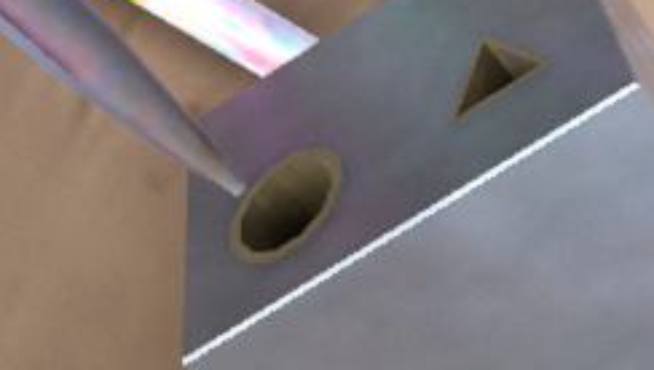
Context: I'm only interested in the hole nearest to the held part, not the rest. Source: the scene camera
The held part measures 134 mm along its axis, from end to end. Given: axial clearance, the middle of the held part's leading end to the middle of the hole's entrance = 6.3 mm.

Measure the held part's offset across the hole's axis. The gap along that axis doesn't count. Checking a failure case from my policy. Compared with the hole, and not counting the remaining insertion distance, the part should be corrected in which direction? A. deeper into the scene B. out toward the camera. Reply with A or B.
A
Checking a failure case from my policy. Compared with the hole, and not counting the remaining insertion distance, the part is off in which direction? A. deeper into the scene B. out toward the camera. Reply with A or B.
B
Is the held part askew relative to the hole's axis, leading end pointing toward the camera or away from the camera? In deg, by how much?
Toward, 0.3°
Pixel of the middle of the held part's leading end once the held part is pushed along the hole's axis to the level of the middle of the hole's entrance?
[277, 224]
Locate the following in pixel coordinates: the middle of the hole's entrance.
[285, 203]
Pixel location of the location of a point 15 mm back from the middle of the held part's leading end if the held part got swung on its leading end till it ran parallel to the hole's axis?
[138, 96]
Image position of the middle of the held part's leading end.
[238, 188]
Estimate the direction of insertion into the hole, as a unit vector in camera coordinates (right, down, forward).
[0.52, 0.68, 0.53]
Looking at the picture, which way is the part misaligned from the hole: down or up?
Down
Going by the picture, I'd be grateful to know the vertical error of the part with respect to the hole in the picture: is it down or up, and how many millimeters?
Down, 2 mm
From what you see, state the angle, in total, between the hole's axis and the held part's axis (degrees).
0.9°
